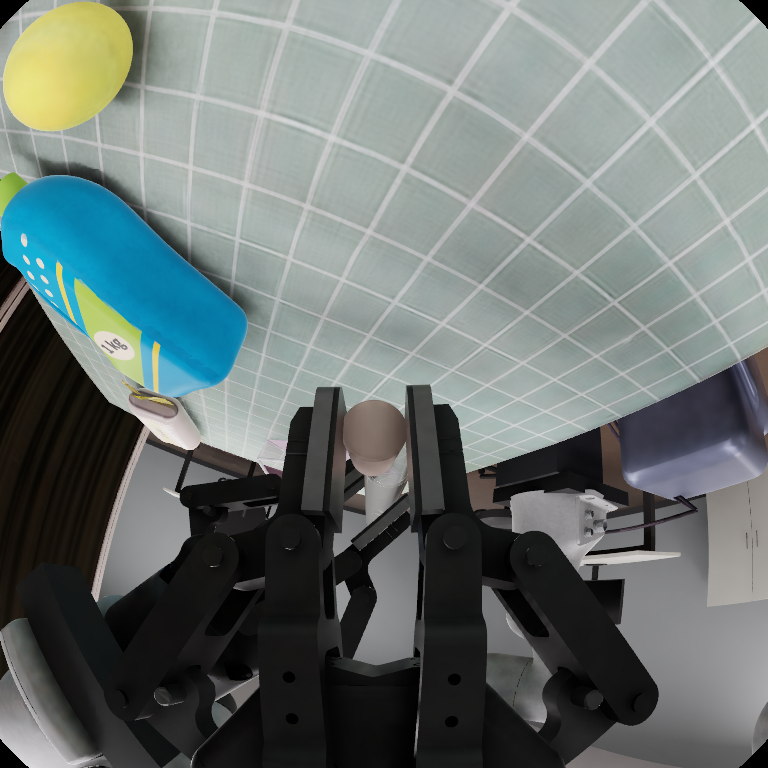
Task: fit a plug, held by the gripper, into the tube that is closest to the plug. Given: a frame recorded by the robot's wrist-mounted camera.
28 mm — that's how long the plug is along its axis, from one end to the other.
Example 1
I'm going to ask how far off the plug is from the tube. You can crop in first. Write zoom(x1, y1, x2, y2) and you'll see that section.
zoom(300, 390, 420, 510)
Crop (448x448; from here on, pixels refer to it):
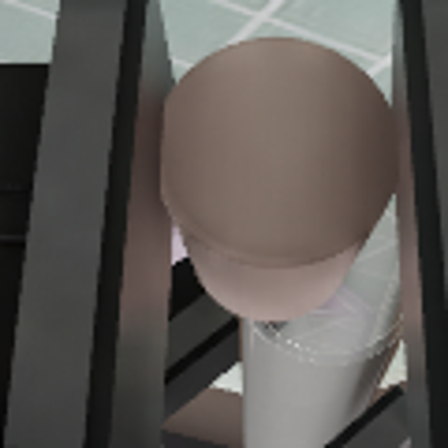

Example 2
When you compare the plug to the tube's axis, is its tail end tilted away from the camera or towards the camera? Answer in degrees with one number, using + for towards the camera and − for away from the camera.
0

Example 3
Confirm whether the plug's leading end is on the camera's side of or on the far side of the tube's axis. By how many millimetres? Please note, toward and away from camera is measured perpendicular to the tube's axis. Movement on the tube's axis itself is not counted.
0 mm

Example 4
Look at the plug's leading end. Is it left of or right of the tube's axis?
Left

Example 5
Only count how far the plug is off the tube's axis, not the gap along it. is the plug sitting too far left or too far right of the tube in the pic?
too far left

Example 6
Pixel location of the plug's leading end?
x=270, y=246

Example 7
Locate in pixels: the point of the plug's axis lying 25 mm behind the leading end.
x=276, y=157

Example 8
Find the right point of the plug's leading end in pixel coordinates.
x=350, y=256

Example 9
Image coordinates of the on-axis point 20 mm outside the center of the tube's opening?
x=343, y=205

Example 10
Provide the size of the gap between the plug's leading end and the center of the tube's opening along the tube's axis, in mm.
4 mm

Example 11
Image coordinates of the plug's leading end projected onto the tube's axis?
x=333, y=256

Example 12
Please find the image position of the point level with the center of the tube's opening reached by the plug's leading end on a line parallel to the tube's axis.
x=270, y=259
